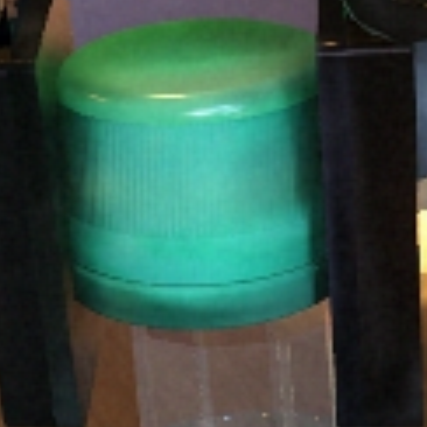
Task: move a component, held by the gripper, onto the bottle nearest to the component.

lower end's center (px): (205, 271)
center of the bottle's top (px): (236, 318)
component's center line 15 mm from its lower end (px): (195, 115)
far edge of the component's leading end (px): (202, 217)
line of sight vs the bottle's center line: 73°
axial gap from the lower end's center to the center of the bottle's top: 5.5 mm
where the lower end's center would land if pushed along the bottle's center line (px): (211, 329)

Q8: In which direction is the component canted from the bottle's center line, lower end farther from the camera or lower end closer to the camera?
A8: farther

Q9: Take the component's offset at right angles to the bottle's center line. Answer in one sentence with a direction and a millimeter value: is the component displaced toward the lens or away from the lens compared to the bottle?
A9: It is displaced 2.8 mm toward the lens.
